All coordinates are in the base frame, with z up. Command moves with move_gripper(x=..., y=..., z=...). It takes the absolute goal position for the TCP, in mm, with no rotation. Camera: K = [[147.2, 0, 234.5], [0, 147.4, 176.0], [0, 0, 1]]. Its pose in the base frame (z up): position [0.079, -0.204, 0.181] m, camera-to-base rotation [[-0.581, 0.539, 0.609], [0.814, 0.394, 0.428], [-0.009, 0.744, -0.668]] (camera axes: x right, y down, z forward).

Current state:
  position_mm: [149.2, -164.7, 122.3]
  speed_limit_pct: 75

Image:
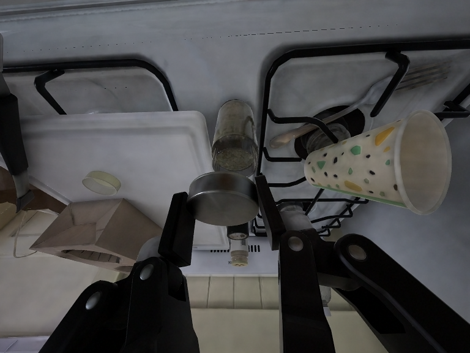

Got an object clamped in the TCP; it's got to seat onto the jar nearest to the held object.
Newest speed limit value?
75%

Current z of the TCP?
122.3
